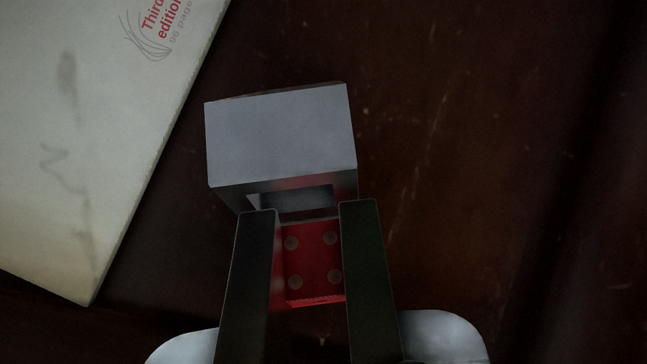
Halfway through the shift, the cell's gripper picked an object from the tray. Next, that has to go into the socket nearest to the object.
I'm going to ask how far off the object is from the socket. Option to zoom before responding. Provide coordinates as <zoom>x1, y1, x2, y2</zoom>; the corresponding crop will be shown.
<zoom>200, 120, 430, 350</zoom>
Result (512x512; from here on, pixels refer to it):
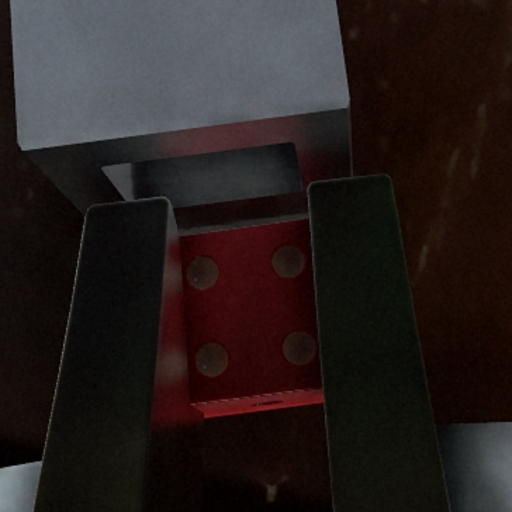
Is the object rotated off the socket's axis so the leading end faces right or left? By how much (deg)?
0°
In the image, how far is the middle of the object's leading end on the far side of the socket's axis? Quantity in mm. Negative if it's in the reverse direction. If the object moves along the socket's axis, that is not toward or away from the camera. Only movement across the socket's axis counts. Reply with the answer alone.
+9.2
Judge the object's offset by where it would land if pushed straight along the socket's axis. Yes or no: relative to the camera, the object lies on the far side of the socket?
Yes
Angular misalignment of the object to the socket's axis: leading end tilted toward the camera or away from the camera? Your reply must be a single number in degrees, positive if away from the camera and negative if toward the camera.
0
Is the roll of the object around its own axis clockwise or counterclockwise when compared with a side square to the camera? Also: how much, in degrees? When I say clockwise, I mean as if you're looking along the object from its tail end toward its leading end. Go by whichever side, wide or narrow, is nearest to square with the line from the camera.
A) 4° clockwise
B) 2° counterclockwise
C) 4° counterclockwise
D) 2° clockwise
C
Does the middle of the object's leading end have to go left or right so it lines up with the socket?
left
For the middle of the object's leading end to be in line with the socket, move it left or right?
left
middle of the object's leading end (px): (248, 243)
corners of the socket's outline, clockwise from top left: (99, 166), (294, 141), (304, 191), (135, 213)
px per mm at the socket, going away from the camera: 3.2
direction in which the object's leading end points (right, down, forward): [-0.12, -0.95, 0.30]
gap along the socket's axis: 3.9 mm
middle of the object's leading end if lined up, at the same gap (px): (213, 223)
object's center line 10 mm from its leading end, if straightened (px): (260, 350)
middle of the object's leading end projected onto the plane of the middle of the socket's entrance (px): (244, 203)
